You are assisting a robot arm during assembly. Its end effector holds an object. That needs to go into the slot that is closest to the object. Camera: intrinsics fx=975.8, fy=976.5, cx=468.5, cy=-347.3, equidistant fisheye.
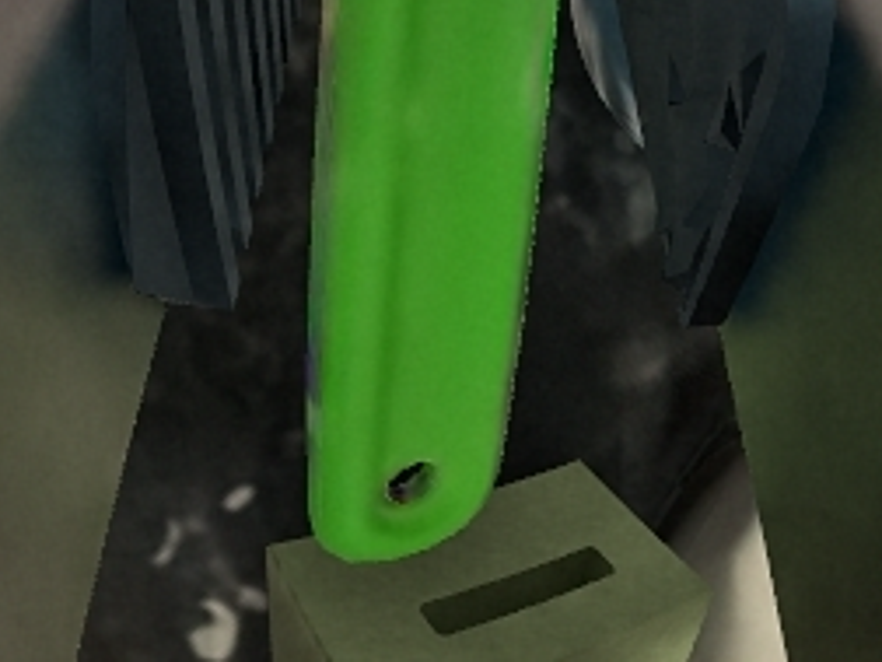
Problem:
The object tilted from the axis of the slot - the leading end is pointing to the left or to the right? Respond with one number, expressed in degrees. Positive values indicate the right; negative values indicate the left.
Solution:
0

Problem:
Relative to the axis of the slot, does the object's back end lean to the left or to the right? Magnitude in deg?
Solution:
0°

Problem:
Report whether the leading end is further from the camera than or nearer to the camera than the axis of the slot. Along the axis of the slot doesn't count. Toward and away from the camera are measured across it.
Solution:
nearer

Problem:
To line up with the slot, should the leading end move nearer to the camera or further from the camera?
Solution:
further

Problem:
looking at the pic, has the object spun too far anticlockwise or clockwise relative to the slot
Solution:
anticlockwise

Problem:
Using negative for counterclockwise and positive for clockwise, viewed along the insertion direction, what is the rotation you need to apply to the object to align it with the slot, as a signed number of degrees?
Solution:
+5°

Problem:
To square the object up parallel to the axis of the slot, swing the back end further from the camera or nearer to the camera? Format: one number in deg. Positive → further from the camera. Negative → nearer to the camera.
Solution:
-3

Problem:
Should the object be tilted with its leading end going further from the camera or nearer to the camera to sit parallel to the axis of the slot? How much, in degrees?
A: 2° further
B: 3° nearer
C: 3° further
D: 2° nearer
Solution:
C

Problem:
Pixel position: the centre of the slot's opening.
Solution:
(520, 591)

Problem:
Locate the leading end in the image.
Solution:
(403, 547)

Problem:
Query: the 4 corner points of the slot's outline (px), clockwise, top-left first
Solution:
(415, 605), (593, 544), (619, 571), (438, 638)

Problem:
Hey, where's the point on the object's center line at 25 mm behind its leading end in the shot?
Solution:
(418, 369)

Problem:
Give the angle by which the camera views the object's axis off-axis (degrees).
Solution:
43

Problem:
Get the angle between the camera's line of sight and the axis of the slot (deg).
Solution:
37

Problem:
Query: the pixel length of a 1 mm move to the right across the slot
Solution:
9.2

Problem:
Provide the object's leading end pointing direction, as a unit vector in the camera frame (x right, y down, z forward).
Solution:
[-0.08, 0.99, -0.09]

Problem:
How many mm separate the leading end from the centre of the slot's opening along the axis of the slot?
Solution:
13 mm

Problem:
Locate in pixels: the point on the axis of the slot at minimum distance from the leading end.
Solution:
(533, 525)

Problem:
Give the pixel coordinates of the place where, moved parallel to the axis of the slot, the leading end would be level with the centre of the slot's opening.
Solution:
(397, 611)

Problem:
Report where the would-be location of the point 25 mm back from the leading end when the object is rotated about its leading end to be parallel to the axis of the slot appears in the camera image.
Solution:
(417, 379)
